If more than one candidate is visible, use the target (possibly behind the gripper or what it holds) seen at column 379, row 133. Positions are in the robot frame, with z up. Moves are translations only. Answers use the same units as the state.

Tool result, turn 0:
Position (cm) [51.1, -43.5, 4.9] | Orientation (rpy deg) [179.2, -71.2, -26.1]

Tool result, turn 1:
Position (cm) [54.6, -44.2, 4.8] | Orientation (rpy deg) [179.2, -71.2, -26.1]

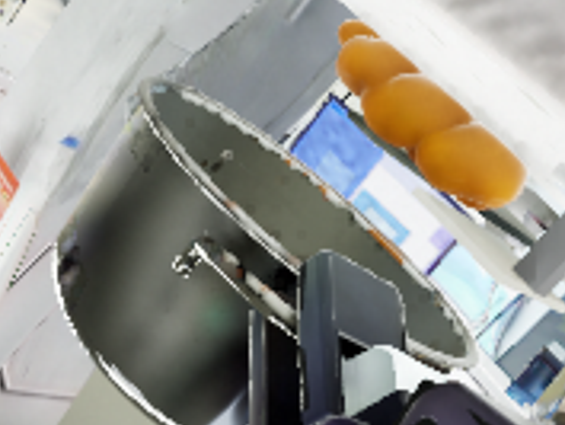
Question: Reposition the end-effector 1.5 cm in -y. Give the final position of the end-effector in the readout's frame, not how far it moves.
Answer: [54.6, -45.7, 4.8]

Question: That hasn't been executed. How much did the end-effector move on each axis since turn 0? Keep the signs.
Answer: [3.5, -0.7, -0.1]
